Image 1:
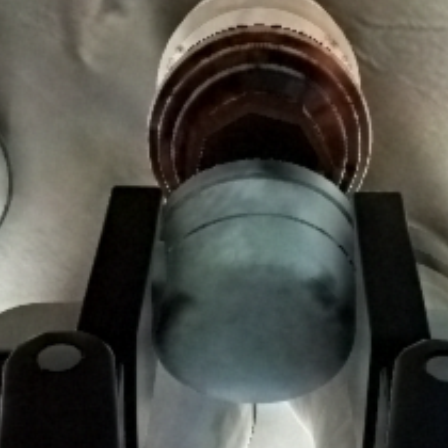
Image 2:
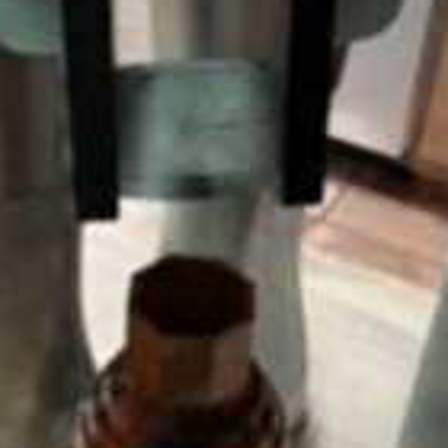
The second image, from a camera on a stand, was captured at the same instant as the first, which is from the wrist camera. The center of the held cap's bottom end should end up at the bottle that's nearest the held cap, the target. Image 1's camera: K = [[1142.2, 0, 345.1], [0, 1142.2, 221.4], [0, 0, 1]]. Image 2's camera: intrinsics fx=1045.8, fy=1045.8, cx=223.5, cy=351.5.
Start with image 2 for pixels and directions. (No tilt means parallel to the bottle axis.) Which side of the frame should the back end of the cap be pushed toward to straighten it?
Right
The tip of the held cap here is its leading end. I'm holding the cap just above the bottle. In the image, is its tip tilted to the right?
Yes
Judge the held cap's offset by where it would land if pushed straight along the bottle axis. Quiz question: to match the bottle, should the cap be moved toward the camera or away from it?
Toward it
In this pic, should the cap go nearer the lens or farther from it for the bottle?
Nearer
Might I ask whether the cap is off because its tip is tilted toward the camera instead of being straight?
Yes
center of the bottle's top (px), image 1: [259, 178]
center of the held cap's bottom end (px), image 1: [257, 236]
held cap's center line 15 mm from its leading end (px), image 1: [255, 311]
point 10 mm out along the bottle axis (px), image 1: [259, 191]
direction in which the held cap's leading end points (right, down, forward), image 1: [-0.04, -0.67, 0.74]
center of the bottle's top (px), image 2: [192, 296]
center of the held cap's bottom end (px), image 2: [194, 187]
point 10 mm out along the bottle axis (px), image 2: [195, 253]
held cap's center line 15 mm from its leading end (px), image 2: [191, 96]
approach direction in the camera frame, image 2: [-0.07, 0.70, 0.71]
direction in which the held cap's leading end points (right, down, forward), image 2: [0.02, 0.95, 0.30]
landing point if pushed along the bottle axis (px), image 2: [188, 279]
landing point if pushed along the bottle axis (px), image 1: [258, 204]
